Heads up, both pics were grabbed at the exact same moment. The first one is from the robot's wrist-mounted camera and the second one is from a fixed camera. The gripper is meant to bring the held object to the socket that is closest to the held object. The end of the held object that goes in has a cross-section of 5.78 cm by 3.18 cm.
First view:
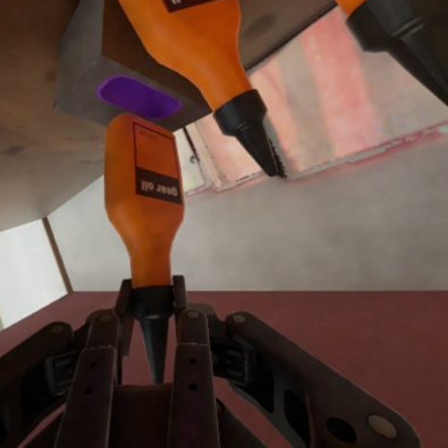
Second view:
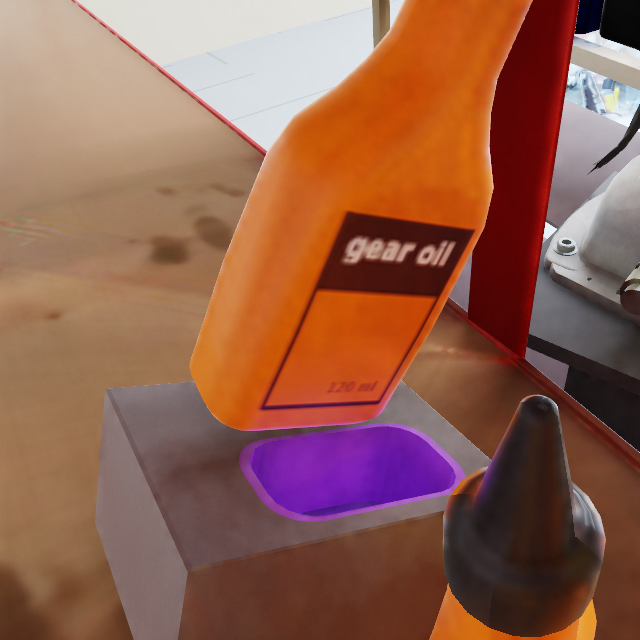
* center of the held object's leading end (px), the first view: (141, 131)
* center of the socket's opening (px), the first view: (141, 100)
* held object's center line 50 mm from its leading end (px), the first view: (145, 186)
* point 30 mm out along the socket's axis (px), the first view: (141, 138)
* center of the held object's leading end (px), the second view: (286, 394)
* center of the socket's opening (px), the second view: (355, 466)
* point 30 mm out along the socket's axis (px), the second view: (379, 371)
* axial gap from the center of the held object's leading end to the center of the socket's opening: 13.2 mm
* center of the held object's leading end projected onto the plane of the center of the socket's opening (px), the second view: (278, 433)
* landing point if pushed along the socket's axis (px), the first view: (141, 116)
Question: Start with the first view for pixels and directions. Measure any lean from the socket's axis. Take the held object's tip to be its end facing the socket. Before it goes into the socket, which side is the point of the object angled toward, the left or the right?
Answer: It's angled toward the left.
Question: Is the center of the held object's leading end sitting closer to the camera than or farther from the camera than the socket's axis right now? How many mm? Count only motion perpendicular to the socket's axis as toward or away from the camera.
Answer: farther, 24.5 mm
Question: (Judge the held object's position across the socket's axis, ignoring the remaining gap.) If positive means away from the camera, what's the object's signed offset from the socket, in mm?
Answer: +24.5 mm
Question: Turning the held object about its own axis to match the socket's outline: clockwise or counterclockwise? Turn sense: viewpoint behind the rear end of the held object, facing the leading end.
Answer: clockwise
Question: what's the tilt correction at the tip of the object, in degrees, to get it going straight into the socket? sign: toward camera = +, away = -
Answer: +13.4°
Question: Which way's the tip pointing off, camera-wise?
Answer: Away from the camera.
